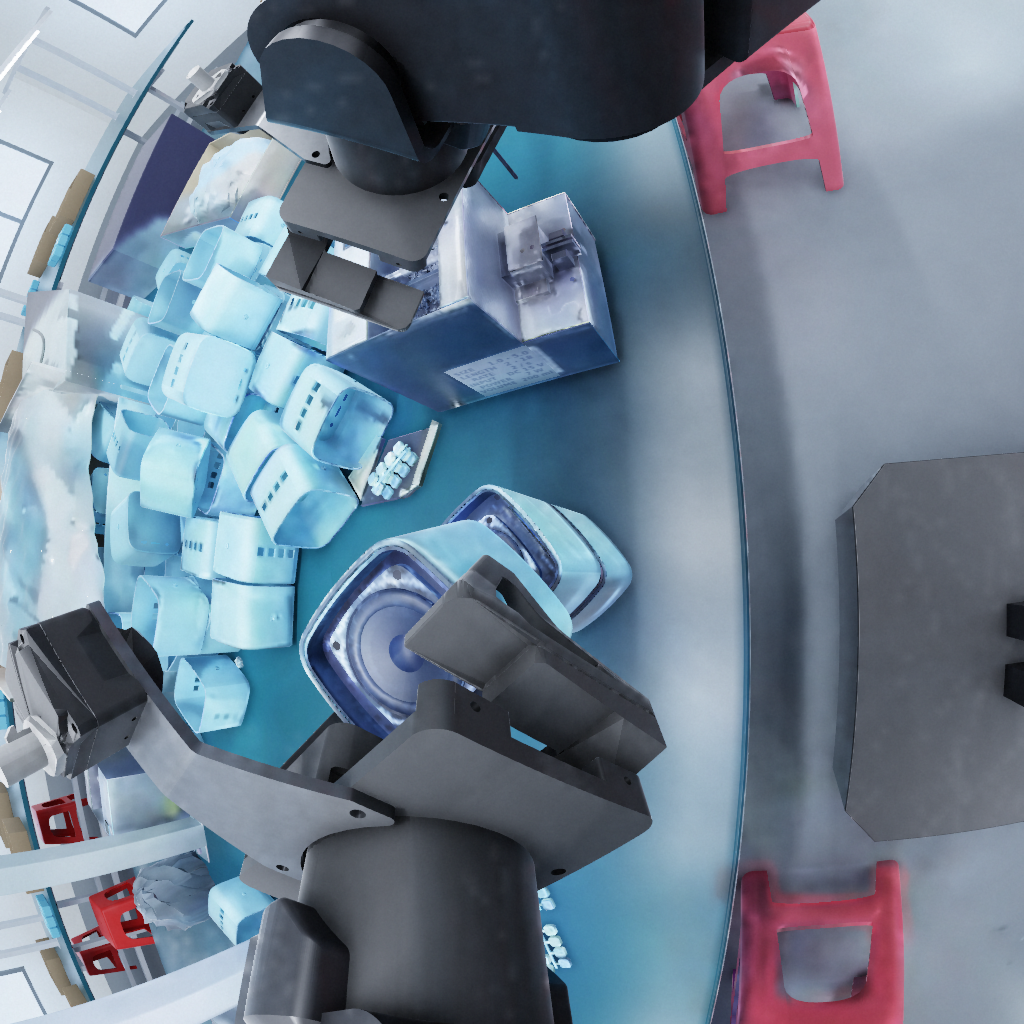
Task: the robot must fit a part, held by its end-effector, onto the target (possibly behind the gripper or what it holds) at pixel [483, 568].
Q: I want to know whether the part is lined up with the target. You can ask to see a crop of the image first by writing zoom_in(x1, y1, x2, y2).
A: zoom_in(300, 380, 750, 830)
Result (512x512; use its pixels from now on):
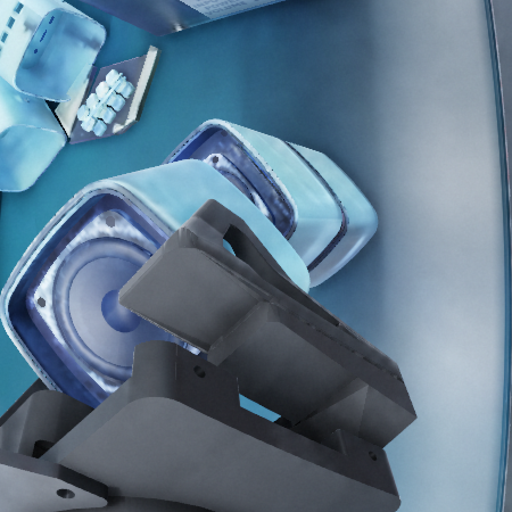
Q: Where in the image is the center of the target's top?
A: (209, 214)
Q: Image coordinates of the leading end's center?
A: (196, 273)
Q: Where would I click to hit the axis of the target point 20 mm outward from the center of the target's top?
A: (186, 213)
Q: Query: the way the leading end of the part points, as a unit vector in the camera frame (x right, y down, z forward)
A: [0.31, -0.08, 0.95]
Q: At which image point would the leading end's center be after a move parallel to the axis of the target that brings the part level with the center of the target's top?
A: (248, 267)
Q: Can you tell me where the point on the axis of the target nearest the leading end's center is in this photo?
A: (154, 211)
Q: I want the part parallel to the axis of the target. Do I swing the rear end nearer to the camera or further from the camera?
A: Further
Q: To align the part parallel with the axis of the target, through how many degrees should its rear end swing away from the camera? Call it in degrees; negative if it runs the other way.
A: 8.4
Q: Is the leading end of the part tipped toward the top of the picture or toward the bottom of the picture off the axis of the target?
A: Up
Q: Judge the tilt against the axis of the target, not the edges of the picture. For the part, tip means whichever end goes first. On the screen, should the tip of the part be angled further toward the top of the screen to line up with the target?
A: No
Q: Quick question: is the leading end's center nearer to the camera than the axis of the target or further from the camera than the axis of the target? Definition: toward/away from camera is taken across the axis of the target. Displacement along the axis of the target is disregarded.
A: Nearer
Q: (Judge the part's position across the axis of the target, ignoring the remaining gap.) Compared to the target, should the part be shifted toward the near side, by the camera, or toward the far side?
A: Toward the far side, 19.5 mm.
